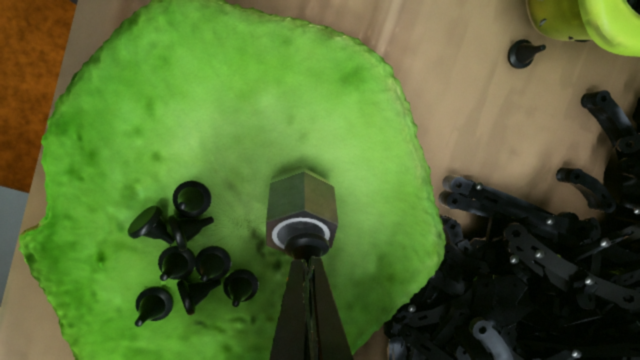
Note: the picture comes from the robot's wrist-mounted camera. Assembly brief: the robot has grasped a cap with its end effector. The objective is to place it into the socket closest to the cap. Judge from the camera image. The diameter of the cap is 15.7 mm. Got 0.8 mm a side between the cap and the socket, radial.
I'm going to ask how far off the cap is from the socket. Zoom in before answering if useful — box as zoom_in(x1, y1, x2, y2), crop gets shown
zoom_in(250, 210, 350, 310)
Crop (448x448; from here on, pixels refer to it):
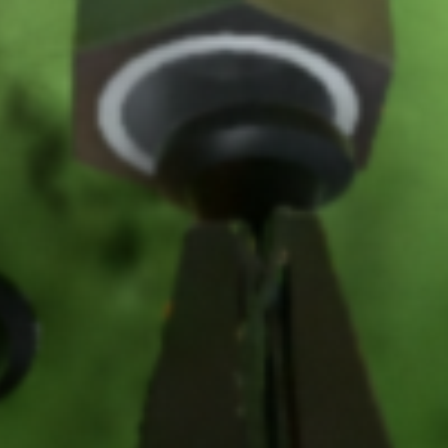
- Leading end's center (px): (253, 146)
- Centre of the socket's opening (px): (228, 116)
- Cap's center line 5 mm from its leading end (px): (255, 204)
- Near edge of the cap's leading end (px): (254, 95)
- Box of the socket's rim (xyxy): [120, 49, 336, 176]
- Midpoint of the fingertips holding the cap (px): (259, 286)
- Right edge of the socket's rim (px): (336, 114)
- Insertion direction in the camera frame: [-0.05, -0.69, 0.72]
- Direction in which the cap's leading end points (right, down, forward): [-0.05, -0.76, 0.65]
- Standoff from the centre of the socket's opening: 2.8 mm
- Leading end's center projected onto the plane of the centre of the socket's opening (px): (253, 117)
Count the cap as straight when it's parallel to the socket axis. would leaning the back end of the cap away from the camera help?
no
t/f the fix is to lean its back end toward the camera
true
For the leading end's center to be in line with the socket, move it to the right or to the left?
Left
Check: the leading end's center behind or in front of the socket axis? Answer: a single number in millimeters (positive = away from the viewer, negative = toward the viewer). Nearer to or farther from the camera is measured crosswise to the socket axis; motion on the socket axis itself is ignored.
0.2
